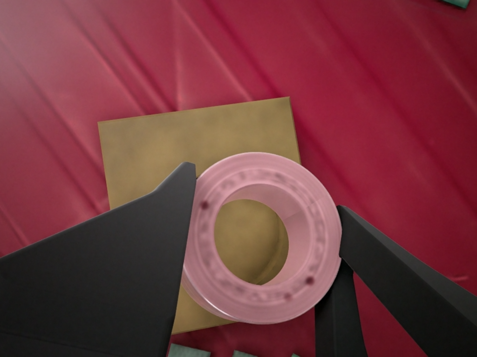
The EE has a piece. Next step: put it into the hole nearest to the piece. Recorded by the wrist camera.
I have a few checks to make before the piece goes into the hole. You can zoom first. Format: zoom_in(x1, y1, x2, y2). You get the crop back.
zoom_in(90, 110, 320, 340)
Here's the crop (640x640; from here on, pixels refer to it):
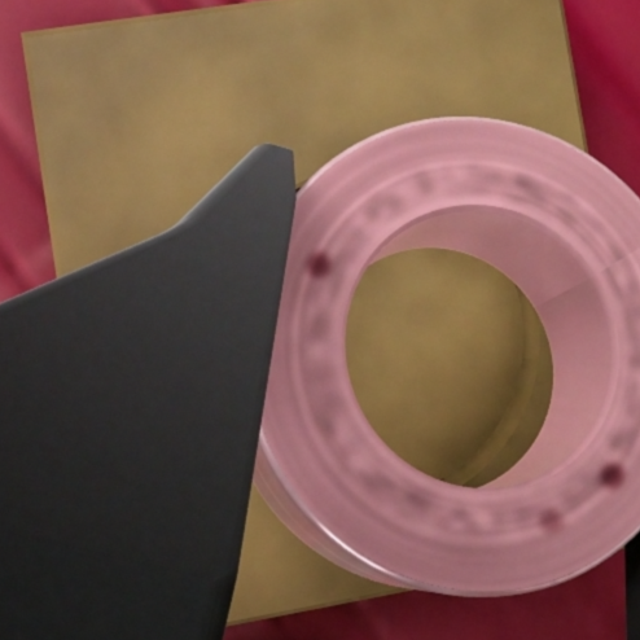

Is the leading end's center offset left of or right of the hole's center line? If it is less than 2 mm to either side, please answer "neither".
right

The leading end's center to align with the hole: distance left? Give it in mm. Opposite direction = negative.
3

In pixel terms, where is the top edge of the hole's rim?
[371, 167]

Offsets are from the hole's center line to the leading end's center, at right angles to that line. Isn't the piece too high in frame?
No

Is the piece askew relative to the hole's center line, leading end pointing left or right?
left

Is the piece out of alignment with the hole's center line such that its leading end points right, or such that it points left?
left

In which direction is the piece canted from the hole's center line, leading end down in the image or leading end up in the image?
down

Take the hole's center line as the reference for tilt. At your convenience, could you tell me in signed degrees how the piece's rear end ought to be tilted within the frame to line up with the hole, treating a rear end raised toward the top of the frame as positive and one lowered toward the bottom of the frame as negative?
-10.4°

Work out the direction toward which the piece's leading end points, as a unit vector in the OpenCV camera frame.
[-0.24, 0.25, 0.94]

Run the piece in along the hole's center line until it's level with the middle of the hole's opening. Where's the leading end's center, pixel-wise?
[398, 352]

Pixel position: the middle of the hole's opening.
[370, 338]

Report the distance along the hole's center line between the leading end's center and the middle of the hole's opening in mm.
Unclear when looking along the axis: about 28 to 45 mm. A side view would settle it.

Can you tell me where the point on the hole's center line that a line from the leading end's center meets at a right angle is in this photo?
[401, 351]

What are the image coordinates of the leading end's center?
[435, 368]

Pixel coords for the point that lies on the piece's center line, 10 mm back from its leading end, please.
[463, 354]

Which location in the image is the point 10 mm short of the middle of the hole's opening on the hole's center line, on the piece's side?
[378, 342]
